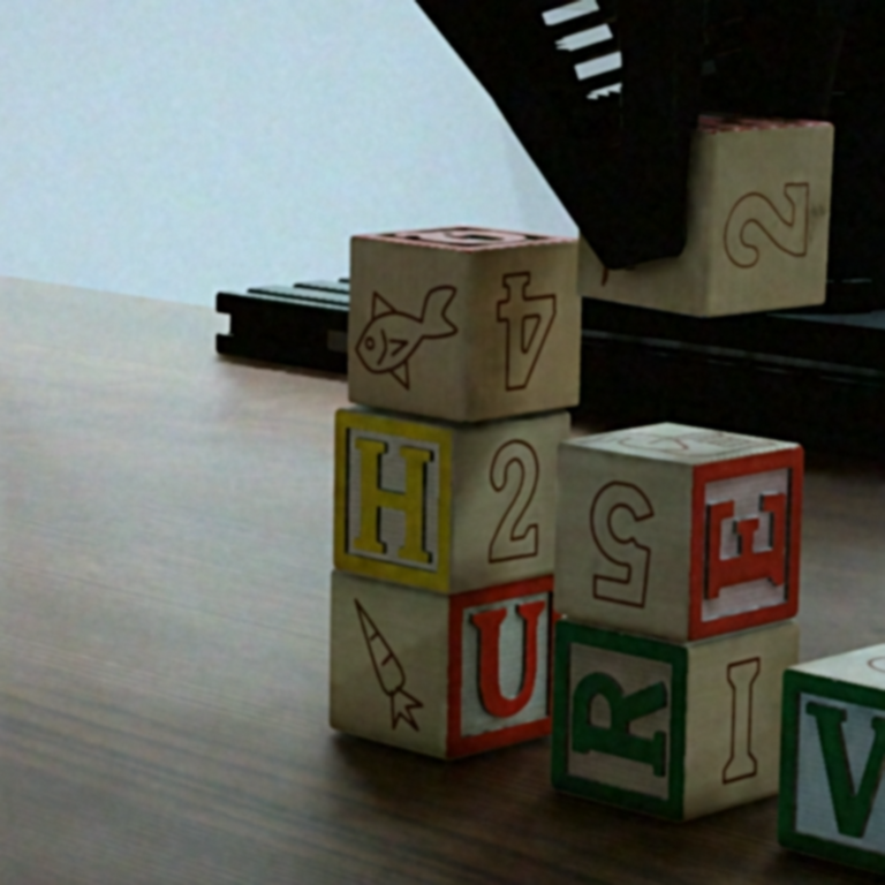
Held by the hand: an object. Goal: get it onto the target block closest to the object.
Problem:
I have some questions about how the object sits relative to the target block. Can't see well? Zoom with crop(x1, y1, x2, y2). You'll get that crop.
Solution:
crop(385, 70, 885, 570)
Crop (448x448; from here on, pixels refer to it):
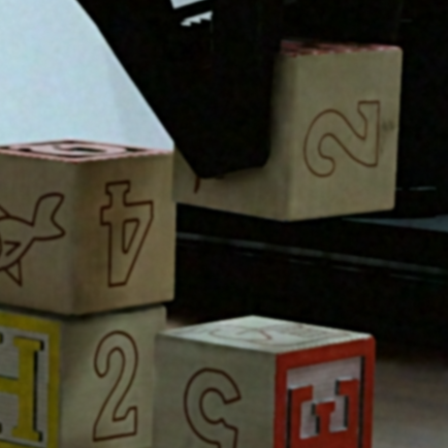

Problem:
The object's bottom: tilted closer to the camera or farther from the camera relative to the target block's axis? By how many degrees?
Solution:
1° farther

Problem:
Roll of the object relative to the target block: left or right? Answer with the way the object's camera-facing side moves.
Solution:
left

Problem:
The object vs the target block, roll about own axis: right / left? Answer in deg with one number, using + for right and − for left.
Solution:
-3

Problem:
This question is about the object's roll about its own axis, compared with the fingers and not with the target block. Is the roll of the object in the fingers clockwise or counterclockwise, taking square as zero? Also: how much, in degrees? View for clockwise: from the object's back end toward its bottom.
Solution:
5° clockwise

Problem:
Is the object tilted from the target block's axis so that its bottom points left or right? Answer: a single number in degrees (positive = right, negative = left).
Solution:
-1

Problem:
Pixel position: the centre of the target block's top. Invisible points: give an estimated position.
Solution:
(264, 332)

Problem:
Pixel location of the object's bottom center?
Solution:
(282, 205)

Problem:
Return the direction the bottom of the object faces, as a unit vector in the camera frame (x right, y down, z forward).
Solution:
[-0.03, 0.98, 0.18]

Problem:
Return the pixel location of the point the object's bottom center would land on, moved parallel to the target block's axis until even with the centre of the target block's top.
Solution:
(278, 335)

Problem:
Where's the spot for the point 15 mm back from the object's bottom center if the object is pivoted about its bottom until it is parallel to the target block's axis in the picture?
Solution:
(284, 124)
